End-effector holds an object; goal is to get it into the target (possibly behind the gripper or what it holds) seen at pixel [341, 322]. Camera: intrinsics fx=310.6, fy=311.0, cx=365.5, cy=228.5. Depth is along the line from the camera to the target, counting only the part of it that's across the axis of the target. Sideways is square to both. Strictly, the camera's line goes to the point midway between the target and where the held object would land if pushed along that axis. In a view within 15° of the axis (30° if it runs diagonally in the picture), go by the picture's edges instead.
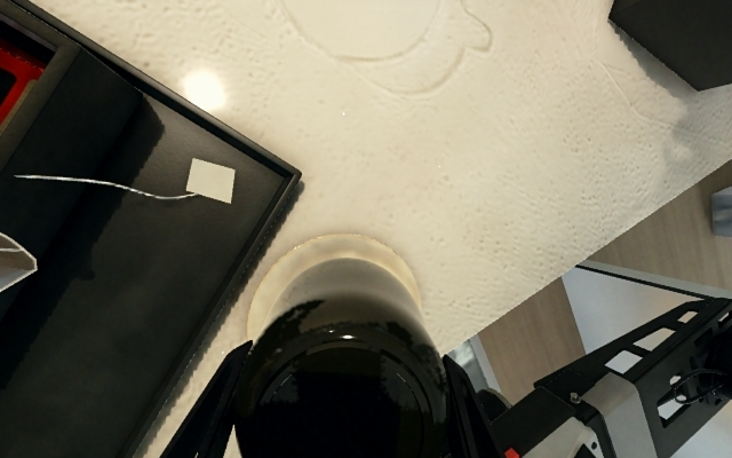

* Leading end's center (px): (345, 329)
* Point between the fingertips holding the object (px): (346, 357)
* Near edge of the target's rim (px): (302, 250)
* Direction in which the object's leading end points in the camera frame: [-0.06, -0.03, 1.00]
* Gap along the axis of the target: 0.0143 m
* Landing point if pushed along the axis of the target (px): (340, 320)
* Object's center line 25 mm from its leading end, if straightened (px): (356, 349)

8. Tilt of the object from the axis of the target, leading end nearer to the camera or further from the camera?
Further

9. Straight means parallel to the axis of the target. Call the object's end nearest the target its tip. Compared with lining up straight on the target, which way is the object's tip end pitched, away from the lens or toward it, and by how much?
Away from the lens, 11°

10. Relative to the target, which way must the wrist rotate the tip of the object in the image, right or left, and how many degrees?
Left, 10 degrees

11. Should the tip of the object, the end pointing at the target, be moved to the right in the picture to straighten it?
No
